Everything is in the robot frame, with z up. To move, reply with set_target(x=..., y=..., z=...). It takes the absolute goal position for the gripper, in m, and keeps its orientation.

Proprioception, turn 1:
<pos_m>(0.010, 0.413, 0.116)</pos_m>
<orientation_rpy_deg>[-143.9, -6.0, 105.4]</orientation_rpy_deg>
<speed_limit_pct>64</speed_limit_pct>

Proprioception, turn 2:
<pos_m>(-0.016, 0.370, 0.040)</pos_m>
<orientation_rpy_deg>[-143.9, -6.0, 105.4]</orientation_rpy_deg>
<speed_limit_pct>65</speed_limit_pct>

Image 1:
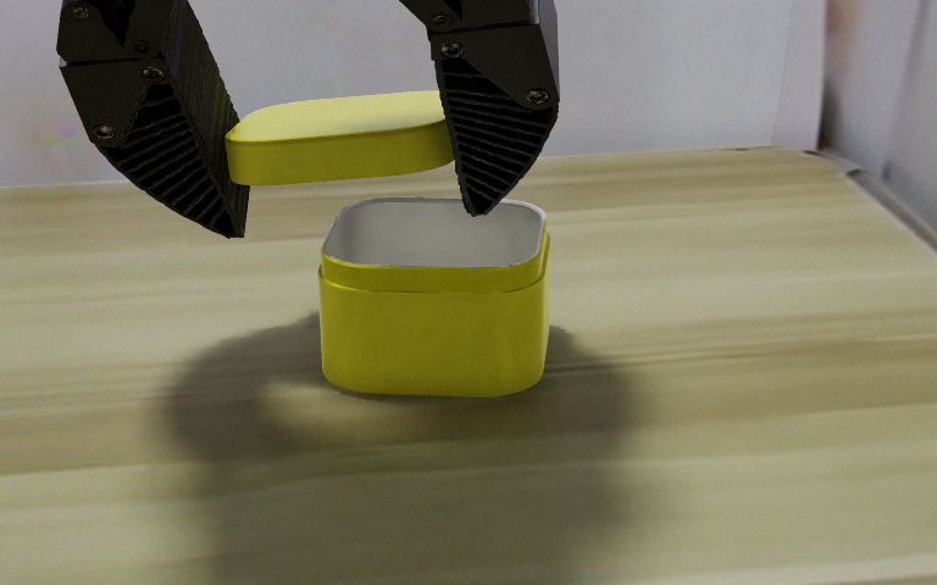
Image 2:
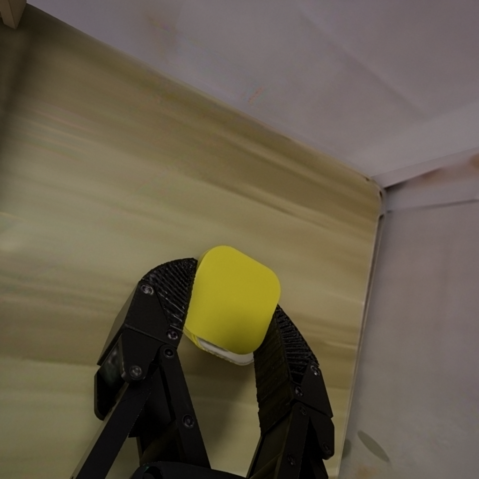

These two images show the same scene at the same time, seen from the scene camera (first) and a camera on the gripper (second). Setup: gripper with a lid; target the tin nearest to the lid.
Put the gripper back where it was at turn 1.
set_target(x=0.010, y=0.413, z=0.116)
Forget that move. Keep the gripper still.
set_target(x=-0.016, y=0.370, z=0.040)
